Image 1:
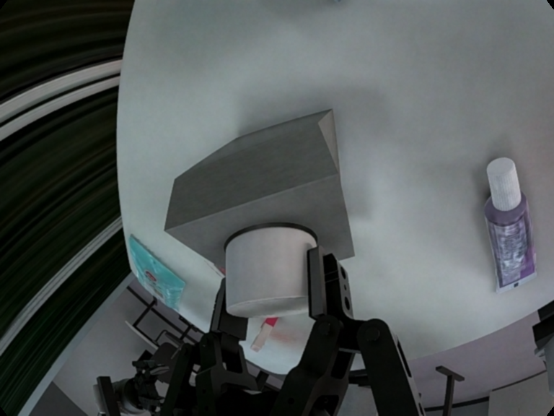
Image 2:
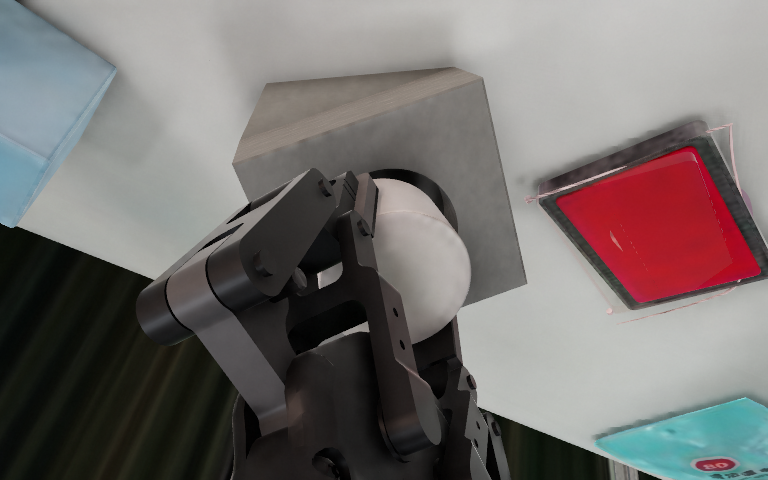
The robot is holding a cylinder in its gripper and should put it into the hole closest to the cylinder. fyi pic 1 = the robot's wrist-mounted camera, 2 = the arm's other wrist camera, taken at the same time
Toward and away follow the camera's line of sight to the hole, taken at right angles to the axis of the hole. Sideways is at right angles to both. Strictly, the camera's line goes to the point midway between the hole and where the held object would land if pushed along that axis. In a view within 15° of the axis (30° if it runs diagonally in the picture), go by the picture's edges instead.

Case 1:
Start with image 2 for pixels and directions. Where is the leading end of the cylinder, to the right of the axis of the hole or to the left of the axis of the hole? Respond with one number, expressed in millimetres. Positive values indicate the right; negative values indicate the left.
-4.4
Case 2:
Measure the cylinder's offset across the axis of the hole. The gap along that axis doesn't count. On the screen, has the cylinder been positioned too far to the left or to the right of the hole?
It has been positioned too far to the left.
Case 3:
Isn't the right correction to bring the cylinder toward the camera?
No
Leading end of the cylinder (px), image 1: (271, 249)
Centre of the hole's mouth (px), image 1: (271, 247)
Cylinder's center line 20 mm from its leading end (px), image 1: (274, 280)
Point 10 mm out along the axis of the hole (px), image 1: (272, 262)
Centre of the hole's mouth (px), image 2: (389, 237)
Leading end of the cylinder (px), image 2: (379, 241)
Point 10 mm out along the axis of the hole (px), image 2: (393, 247)
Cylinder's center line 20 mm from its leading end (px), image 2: (388, 262)
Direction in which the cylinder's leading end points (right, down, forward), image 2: [-0.18, -0.40, 0.90]
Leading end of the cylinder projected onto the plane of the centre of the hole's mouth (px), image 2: (378, 237)
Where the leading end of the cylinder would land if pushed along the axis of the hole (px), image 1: (270, 244)
